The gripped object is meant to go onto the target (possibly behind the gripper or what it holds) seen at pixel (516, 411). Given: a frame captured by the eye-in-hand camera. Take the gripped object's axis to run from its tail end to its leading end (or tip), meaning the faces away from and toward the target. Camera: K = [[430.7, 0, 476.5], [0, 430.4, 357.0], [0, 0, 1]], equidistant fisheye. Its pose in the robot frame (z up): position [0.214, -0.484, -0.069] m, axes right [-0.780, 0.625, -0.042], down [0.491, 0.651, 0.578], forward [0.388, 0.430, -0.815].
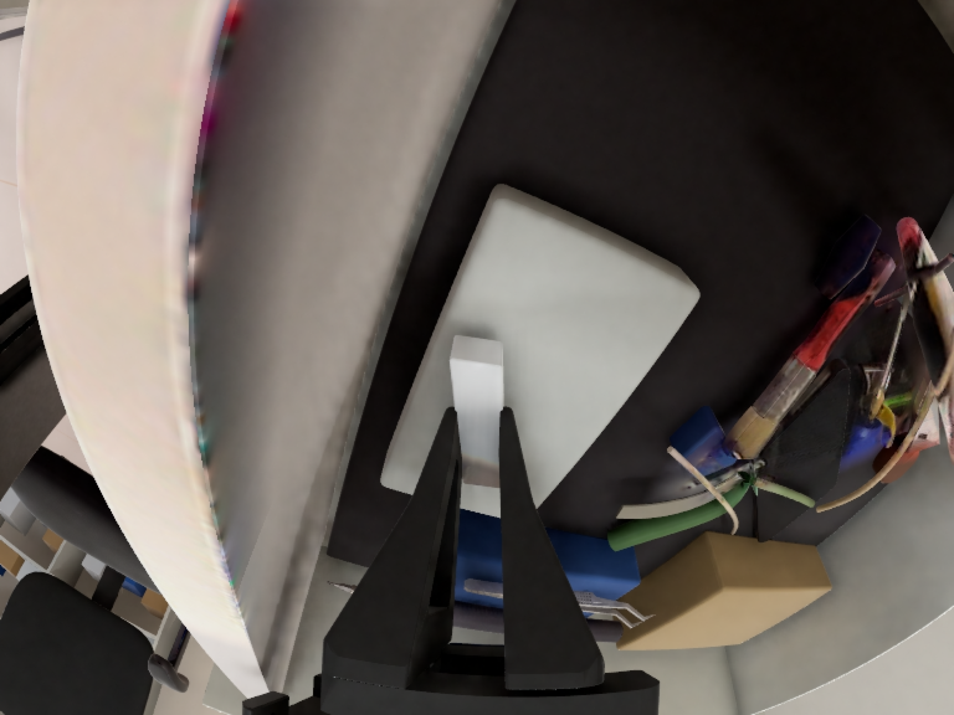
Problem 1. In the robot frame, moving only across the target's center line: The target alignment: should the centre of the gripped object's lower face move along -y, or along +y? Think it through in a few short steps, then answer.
Move right ≈ 11.5 mm, along [-0.80, 0.60, 0.00]
Move to the far side ≈ 7.2 mm, along [0.60, 0.80, 0.00]
y: 11.5 × 0.6 + 7.2 × 0.8 = 12.7 mm
So: +y

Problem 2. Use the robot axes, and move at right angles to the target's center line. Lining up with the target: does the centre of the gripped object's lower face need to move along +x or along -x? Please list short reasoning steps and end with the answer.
Move right ≈ 11.5 mm, along [-0.80, 0.60, 0.00]
Move to the far side ≈ 7.2 mm, along [0.60, 0.80, 0.00]
x: 11.5 × -0.8 + 7.2 × 0.6 = -4.9 mm
So: -x

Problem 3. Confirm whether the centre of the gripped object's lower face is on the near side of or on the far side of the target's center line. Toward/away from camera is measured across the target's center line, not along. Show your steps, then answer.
Leading end at (482, 405), target at (516, 411)
Gap along the axis ≈ 5.1 mm
Pushed straight on, it lands at (482, 395)
Its miss has a component of 15.9 px to the near side
Scale that way ≈ 2.2 px/mm
Offset = 15.9 / 2.2 = 7.2 mm
So: Near side

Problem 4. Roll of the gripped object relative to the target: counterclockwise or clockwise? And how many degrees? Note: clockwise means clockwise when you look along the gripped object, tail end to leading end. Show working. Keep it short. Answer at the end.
Across its leading end, its midline runs from (460, 405) to (503, 405)
Matched to the target, that would run from (461, 398) to (502, 412)
So it's rolled about 24° counterclockwise
So: Counterclockwise, 24 degrees

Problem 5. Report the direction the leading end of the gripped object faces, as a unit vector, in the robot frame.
[0.00, 0.03, -1.00]

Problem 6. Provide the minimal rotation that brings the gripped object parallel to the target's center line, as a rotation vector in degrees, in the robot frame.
[-1, 0, 0]

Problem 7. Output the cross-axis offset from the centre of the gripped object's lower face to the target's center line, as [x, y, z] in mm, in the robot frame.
[-4.9, 12.7, 0.0]

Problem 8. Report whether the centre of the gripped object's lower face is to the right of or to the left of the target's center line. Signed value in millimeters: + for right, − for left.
-11.5

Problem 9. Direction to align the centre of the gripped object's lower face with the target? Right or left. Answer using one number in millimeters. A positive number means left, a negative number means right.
-11.5

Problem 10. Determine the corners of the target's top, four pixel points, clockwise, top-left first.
(497, 198), (704, 296), (524, 525), (379, 486)

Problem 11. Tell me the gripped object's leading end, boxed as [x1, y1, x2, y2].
[455, 333, 504, 461]

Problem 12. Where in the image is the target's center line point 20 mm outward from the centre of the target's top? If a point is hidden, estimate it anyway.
(518, 454)

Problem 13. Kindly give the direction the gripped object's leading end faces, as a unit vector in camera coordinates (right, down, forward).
[0.06, -0.56, 0.83]
